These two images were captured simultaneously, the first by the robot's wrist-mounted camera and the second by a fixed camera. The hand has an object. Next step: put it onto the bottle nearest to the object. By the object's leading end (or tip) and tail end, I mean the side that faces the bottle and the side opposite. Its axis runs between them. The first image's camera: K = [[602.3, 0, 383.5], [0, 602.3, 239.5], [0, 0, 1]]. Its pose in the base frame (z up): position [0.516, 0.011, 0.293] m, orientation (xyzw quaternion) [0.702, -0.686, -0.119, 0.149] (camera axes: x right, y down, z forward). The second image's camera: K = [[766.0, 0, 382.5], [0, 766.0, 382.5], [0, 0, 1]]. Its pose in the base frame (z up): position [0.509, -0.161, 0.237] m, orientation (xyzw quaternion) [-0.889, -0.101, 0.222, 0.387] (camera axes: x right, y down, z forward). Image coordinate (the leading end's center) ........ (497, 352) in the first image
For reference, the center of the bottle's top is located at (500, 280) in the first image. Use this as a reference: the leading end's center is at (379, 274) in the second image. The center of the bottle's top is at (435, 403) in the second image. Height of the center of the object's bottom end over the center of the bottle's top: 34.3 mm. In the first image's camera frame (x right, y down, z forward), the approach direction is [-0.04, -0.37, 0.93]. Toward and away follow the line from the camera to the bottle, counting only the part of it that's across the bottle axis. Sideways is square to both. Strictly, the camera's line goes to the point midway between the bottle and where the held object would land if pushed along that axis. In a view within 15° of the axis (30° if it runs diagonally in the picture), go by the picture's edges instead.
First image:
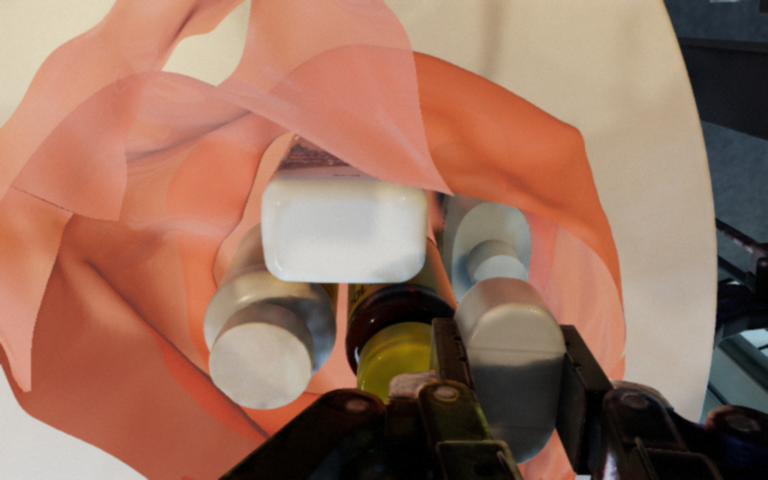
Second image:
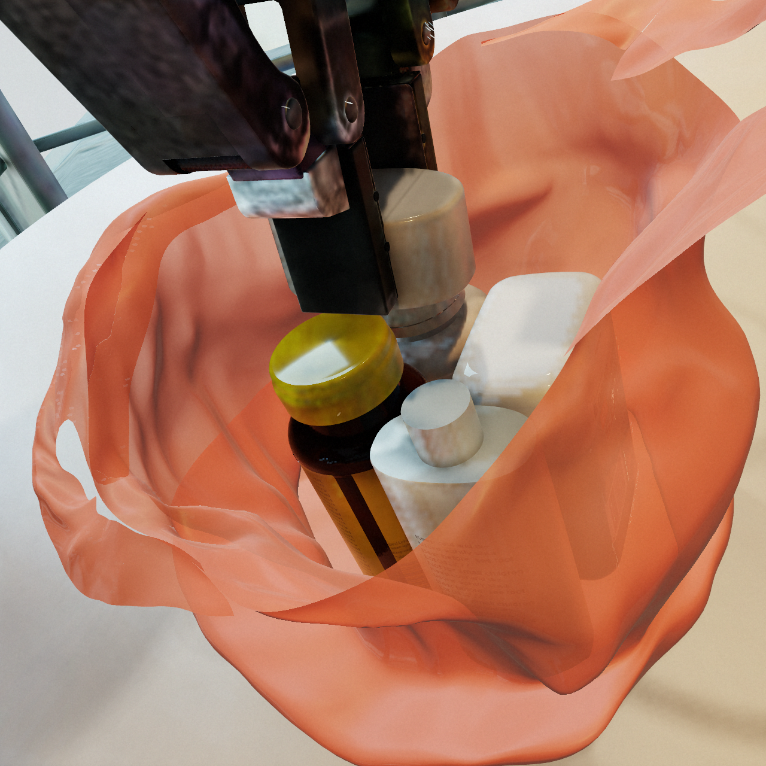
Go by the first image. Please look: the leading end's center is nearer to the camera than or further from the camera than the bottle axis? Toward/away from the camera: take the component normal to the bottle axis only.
further
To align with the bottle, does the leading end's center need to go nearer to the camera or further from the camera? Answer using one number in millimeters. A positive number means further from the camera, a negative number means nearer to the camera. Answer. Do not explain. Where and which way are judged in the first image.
-2
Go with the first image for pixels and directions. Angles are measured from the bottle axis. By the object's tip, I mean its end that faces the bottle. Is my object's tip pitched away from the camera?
Yes.
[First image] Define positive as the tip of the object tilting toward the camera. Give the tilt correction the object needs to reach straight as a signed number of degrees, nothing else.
7
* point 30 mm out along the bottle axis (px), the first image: (522, 325)
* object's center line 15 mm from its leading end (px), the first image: (506, 378)
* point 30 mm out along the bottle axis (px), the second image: (398, 308)
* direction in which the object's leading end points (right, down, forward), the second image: [0.20, 0.76, 0.62]
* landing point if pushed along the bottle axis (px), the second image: (421, 382)
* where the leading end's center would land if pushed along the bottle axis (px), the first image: (475, 297)
